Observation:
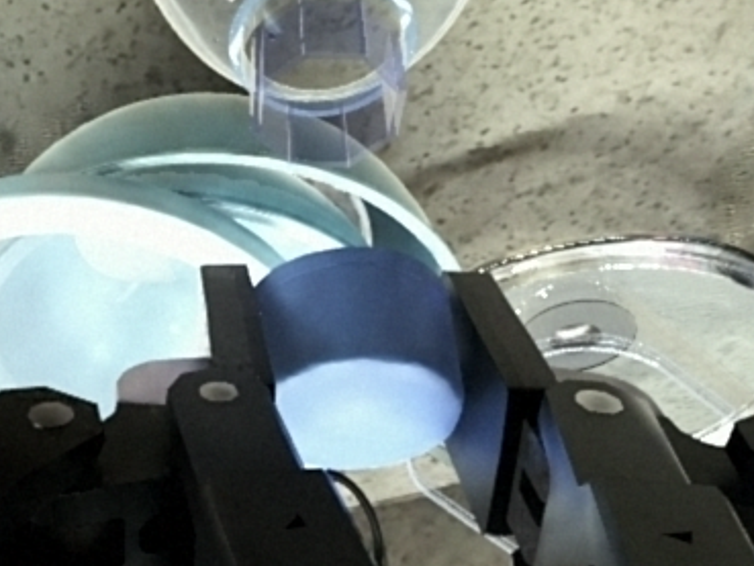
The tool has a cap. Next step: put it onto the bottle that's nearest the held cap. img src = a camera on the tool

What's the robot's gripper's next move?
Move the cap 13.4 mm toward the camera. Then slide it straight on.
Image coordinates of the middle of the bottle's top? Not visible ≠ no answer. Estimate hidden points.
(327, 112)
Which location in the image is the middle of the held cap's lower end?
(344, 312)
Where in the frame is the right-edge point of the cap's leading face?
(449, 303)
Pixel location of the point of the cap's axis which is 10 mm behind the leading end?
(349, 367)
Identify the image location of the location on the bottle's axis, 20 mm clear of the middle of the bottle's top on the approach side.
(334, 203)
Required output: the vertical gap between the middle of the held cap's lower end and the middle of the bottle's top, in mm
29.4
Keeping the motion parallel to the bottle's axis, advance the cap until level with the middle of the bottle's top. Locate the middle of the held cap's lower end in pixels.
(333, 175)
